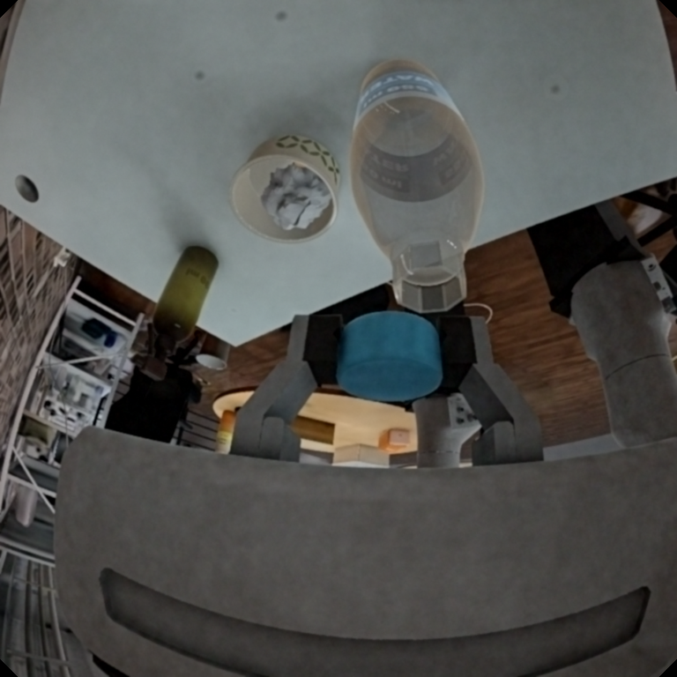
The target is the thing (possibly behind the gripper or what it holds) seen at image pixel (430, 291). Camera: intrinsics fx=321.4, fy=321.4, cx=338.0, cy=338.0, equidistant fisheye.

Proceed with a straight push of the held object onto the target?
No. Shift the held object 13.6 mm right and 2.8 mm toward the camera. Then slide it straight on.
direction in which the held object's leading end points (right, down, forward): [0.08, -0.85, 0.53]
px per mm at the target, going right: 3.0
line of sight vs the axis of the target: 52 degrees
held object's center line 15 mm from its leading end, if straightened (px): [387, 384]
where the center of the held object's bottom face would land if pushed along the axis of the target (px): [390, 297]
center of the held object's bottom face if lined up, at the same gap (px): [433, 334]
